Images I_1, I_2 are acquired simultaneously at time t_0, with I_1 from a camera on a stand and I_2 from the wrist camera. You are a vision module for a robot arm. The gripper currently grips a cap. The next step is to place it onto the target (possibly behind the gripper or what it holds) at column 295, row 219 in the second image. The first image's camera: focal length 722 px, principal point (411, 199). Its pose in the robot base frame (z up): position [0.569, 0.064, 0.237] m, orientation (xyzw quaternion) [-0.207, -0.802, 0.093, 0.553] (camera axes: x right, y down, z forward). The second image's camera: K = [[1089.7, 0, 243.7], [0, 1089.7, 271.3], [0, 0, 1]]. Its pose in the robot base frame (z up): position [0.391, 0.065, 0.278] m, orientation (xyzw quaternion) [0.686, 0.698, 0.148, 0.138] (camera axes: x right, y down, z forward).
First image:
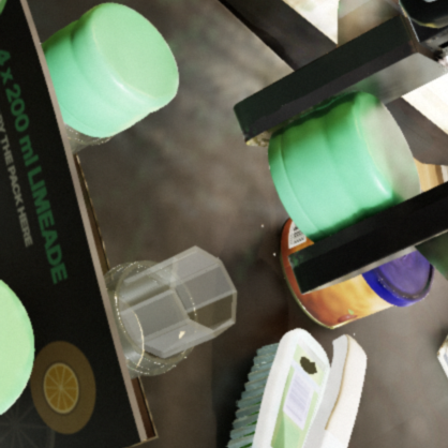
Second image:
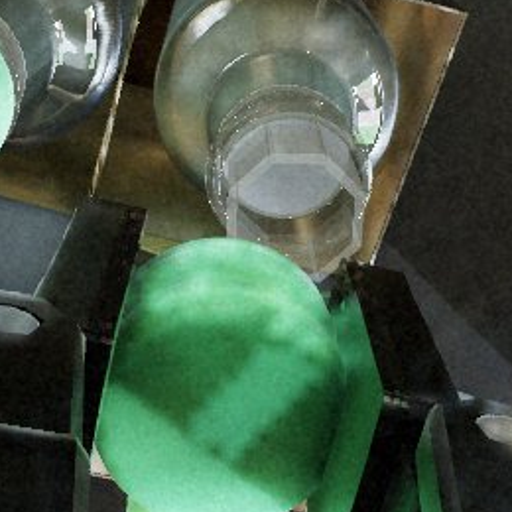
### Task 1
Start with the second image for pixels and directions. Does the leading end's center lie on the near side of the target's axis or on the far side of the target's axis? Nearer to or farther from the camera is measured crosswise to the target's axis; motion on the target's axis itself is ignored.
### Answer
far side
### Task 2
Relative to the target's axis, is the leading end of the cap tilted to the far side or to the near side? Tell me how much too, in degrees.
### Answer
far side, 4°
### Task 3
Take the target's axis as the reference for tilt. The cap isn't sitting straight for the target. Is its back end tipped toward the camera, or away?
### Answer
Toward
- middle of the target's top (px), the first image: (205, 290)
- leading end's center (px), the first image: (307, 188)
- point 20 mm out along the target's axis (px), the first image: (278, 257)
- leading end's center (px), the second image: (219, 344)
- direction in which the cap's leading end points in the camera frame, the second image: [-0.02, -0.33, 0.94]
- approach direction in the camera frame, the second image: [-0.01, -0.40, 0.92]
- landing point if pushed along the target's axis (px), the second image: (222, 232)
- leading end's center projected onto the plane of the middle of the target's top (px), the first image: (177, 250)
